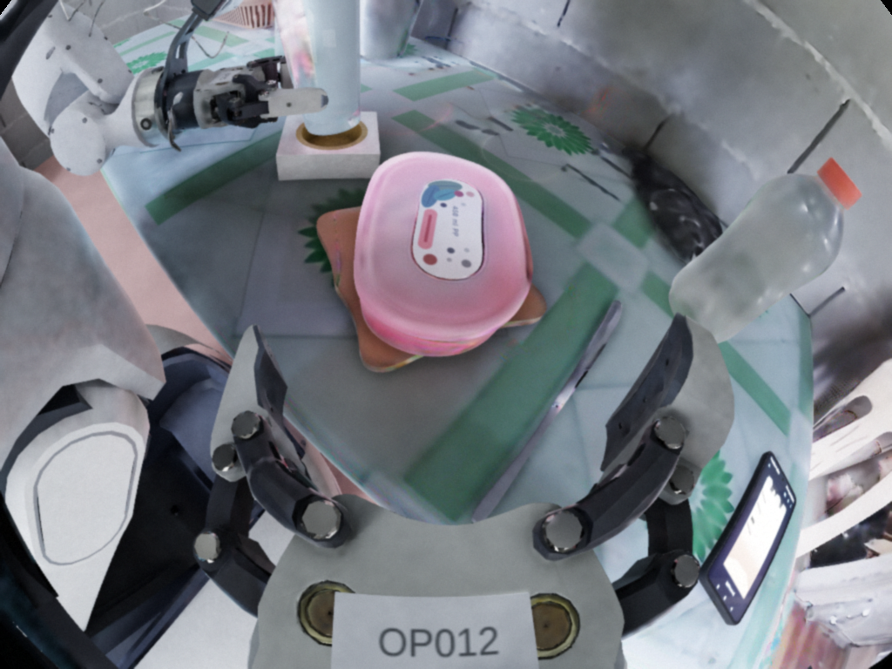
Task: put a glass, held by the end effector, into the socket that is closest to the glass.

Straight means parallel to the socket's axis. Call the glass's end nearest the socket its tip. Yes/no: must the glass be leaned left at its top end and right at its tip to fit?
no

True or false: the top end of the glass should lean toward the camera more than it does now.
True

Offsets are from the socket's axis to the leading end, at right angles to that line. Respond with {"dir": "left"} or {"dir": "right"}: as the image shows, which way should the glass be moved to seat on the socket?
{"dir": "left"}
